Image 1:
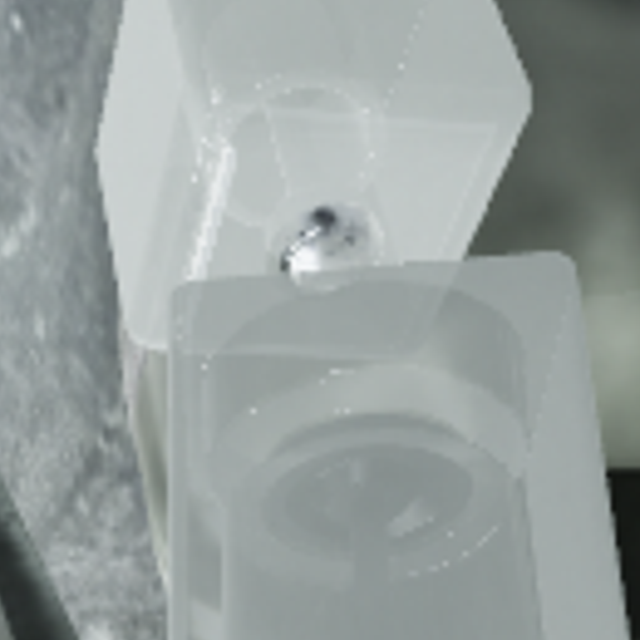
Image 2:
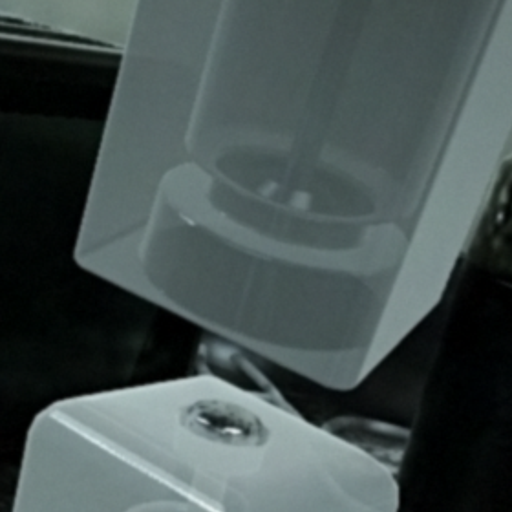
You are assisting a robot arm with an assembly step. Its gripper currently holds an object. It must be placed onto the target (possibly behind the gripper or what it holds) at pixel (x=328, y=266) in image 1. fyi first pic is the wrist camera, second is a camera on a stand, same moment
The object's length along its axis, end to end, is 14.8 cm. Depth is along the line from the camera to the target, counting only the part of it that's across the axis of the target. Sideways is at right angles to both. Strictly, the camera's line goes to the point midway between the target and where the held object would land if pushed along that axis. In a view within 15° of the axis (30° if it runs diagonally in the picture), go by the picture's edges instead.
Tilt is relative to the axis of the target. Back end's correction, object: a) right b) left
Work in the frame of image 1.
a

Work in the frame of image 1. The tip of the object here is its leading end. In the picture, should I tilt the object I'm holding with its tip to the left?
Yes

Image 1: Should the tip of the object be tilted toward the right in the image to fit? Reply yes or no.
no

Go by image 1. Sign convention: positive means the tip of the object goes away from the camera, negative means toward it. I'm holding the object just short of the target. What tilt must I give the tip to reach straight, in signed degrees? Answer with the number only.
5

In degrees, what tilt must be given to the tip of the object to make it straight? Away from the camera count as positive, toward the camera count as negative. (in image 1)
+5°
